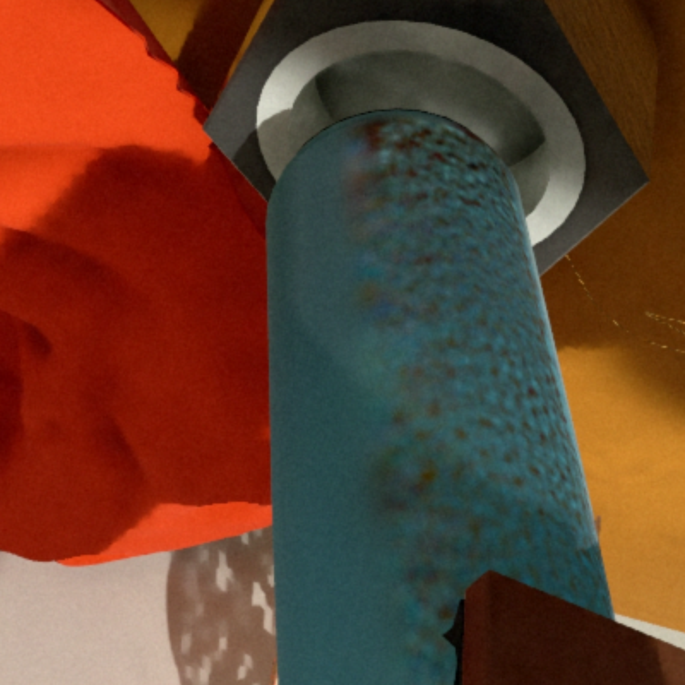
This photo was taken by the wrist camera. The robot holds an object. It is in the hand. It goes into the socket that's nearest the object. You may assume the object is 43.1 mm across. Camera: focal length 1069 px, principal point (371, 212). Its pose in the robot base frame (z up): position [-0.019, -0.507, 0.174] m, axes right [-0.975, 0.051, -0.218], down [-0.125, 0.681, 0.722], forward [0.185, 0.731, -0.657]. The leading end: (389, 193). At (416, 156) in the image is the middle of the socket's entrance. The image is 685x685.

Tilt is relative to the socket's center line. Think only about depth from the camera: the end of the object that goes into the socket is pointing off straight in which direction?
Away from the camera
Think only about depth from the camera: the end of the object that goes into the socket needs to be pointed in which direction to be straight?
Toward the camera
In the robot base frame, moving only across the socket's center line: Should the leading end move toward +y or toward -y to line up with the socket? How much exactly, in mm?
0.0 mm
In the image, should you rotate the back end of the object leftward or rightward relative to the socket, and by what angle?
Leftward, 16°
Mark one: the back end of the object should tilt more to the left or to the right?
left
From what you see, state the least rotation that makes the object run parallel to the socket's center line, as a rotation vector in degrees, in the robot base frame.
[-3, 17, 0]
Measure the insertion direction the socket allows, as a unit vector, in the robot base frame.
[0.00, 0.00, -1.00]
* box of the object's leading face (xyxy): [278, 106, 500, 269]
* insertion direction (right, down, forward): [0.22, -0.72, 0.66]
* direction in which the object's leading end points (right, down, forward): [-0.07, -0.70, 0.71]
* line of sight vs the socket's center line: 45°
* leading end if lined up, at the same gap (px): (405, 195)
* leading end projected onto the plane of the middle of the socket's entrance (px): (401, 154)
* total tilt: 17°
